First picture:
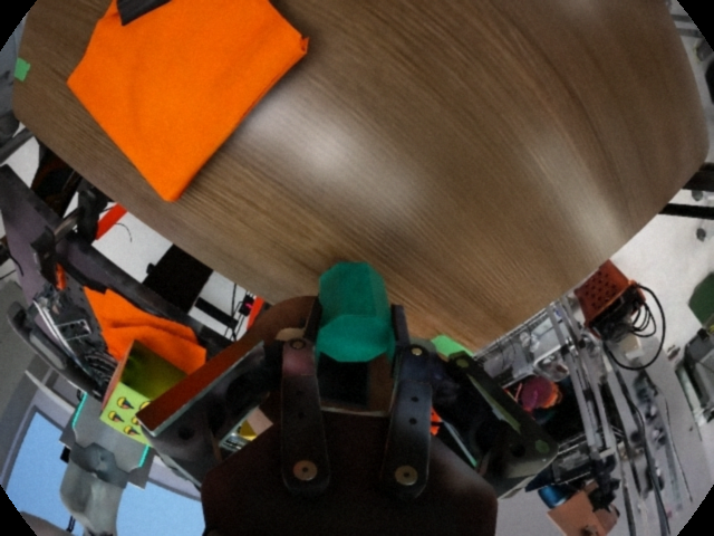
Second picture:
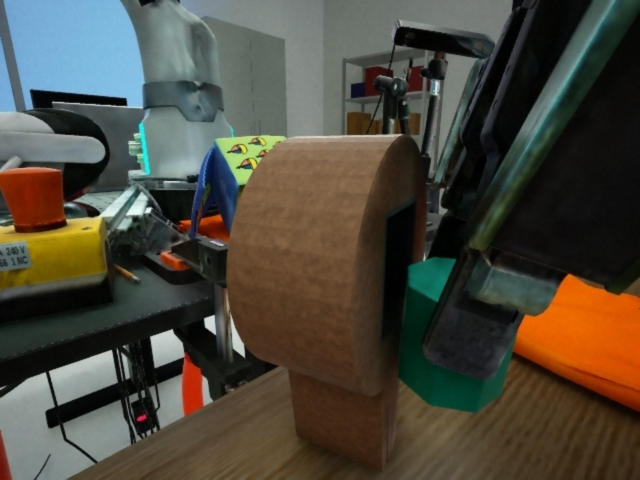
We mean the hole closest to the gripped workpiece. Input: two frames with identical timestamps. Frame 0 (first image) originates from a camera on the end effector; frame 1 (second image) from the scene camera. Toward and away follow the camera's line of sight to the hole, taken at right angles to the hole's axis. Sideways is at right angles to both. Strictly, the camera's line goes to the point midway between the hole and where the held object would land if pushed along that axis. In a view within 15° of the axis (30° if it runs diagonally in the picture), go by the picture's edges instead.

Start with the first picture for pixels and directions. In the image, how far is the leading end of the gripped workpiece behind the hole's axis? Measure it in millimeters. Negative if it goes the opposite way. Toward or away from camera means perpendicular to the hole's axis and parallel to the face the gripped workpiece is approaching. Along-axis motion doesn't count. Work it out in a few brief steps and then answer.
The first picture: leading end at [350, 333], hole at [332, 362]
The second picture: leading end at [402, 322], hole at [400, 265]
Let g be the gap along the axis, d the offset away from the first picture's camera, and s the offset to the right in the first picture
s ≈ 0.2 mm
In the first picture it looks 20.1 mm out along the axis: 0.56 g + 0.83 d = 20.1
In the second picture it looks 3.8 mm out along the axis: 0.97 g - 0.23 s = 3.8
Solving: g = 4.0 mm, d = 21.5 mm
Answer: 21.5
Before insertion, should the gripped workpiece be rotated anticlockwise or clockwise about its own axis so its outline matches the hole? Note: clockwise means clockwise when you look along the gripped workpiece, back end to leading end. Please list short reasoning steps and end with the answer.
Across its leading end, its midline runs from [335, 333] to [366, 333]
Matched to the hole, that would run from [335, 331] to [366, 334]
So it's rolled about 7° anticlockwise
Answer: Clockwise
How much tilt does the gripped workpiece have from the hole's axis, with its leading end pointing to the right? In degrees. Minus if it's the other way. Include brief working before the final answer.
Leading end at [350, 333]
30 mm back along its center line: [355, 296]
If it were straight, that would be at [370, 301]
The difference has a component of 14.9 px to the left
At about 1.92 px/mm, that's 14.9 / 1.92 = 7.8 mm
Its back end leans asin(7.8 / 30) = 15° that way, so its leading end points to the right
Answer: 15
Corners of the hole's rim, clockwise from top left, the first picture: [303, 321], [368, 339], [365, 405], [288, 388]
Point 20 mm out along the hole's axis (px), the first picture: [344, 343]
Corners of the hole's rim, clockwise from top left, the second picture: [387, 218], [416, 201], [409, 297], [381, 340]
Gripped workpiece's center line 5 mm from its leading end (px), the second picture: [416, 323]
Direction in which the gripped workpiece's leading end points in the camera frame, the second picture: [-0.98, -0.08, 0.20]
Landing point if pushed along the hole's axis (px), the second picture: [392, 319]
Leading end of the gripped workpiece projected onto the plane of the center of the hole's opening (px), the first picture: [348, 337]
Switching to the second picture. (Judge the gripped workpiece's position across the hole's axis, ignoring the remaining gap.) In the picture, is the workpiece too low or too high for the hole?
It's too low in the picture.
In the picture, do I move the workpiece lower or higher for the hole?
Move it higher in the picture.
